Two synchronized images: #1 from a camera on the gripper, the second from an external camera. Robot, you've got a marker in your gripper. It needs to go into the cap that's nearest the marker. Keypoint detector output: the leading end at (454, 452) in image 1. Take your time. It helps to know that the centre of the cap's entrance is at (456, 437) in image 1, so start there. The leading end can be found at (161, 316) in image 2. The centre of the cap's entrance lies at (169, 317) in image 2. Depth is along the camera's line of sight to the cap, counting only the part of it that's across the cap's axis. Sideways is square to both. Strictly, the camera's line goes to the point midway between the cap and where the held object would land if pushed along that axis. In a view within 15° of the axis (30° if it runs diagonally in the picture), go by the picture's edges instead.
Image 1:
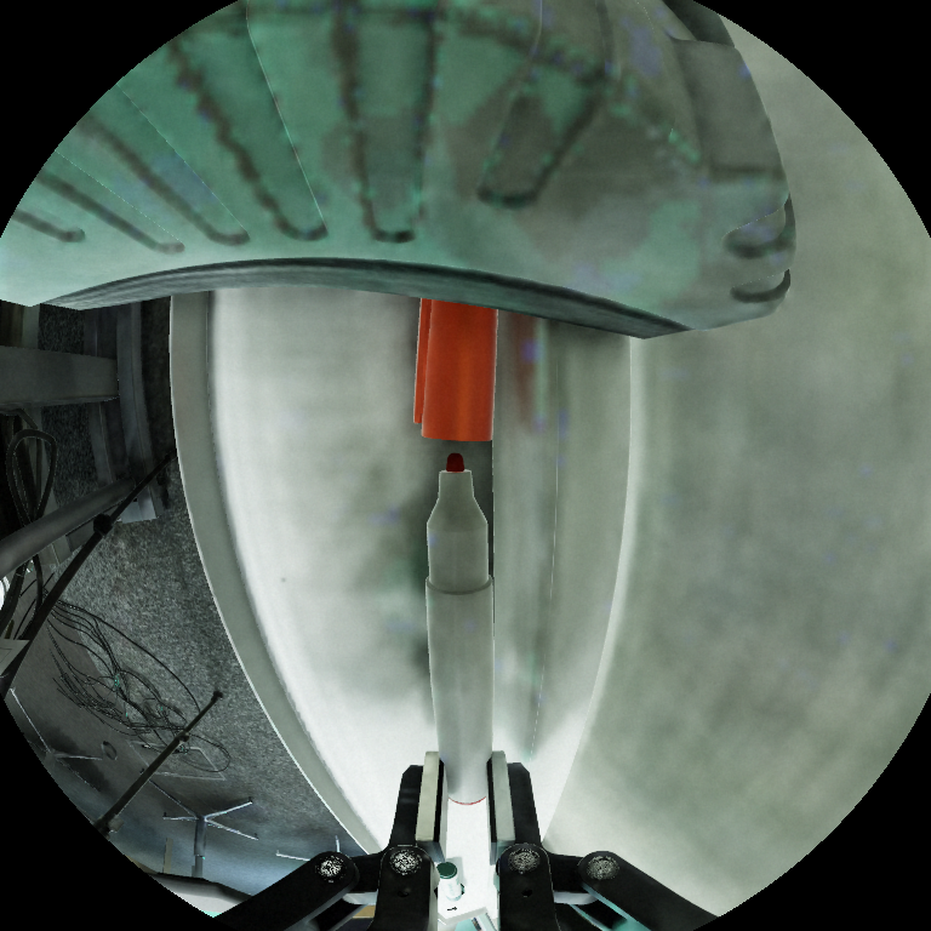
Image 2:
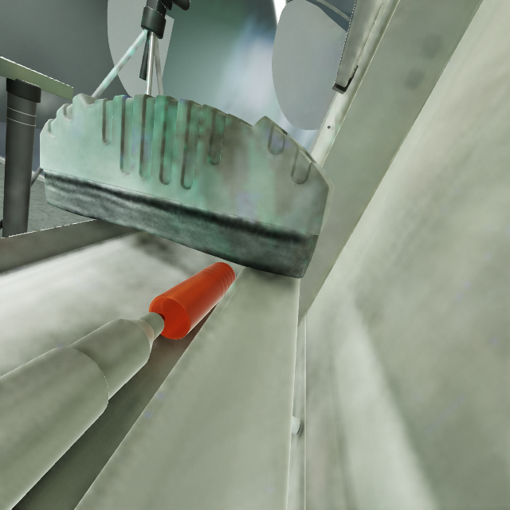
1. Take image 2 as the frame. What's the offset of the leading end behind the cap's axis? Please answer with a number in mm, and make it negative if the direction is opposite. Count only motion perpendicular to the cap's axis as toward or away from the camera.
-1.2
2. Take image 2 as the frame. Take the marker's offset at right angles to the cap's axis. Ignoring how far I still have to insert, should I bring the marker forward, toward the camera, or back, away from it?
I should bring it back.
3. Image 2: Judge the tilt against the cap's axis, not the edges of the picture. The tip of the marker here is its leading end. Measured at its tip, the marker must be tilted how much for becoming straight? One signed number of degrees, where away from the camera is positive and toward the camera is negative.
-6°
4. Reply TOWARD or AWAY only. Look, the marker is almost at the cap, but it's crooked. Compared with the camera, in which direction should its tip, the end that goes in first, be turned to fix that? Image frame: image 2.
TOWARD
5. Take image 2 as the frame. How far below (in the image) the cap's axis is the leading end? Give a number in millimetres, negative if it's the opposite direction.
-1.6
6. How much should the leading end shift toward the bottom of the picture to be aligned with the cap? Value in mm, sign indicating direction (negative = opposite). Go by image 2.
1.6
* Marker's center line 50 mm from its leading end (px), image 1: (461, 647)
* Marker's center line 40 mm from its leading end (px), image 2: (15, 427)
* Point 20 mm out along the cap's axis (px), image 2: (120, 355)
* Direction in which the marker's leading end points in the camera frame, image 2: [0.20, -0.19, 0.96]
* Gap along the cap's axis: 3.3 mm
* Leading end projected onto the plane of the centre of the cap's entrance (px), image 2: (168, 312)
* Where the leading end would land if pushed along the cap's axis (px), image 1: (455, 437)
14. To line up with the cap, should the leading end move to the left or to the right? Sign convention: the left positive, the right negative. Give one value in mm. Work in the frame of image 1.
-0.2
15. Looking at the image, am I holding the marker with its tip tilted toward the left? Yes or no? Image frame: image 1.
Yes
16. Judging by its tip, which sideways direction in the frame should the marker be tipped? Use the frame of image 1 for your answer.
Right
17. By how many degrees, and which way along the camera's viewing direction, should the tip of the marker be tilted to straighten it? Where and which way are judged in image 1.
4° toward the camera
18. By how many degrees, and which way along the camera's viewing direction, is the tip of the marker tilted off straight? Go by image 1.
4° away from the camera
